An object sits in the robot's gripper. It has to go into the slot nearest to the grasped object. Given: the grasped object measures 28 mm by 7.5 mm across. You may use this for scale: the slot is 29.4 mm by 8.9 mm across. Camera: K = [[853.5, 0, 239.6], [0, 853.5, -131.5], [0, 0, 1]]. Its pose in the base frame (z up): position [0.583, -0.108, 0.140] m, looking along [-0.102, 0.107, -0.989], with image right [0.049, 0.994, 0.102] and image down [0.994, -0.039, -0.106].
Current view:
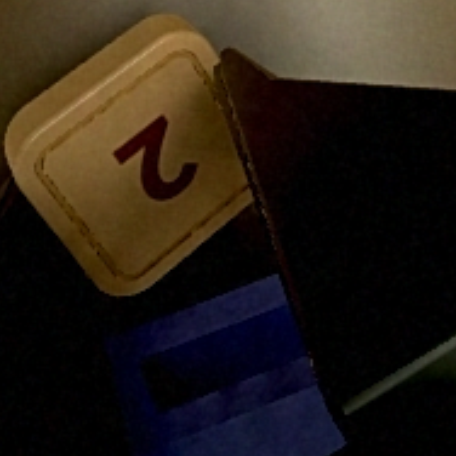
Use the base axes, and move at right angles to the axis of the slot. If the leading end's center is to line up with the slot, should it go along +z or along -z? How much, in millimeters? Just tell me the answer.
+z, 7.6 mm

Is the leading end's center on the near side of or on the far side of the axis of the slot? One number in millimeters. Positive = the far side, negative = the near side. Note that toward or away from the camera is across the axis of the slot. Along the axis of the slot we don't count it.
+8.3

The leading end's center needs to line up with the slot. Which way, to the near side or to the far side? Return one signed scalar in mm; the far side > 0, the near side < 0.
-8.3

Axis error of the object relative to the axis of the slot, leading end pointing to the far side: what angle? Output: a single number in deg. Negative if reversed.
+1.5

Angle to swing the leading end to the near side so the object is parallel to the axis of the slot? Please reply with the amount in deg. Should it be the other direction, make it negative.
+1.5
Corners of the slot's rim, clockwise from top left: [138, 361], [344, 281], [367, 331], [145, 418]

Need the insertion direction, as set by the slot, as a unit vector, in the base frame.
[0.90, 0.23, -0.37]
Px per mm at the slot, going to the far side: 6.2
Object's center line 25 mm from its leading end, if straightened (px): [146, 67]

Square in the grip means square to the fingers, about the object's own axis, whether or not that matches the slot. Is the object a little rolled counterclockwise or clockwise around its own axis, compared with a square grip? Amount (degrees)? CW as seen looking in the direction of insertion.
Counterclockwise, 13.4 deg

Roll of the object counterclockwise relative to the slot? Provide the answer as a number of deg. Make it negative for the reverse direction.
+13.3

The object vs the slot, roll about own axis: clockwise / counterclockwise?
Counterclockwise
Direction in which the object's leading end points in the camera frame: [0.45, 0.82, 0.35]

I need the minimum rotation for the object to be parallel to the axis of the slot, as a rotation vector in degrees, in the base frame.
[-4, -3, -13]
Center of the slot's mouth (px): [250, 346]
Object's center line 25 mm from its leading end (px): [102, 90]
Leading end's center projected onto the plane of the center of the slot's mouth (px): [222, 305]
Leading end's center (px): [197, 226]

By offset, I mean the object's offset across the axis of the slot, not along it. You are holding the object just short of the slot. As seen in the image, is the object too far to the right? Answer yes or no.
No
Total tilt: 13.9 deg
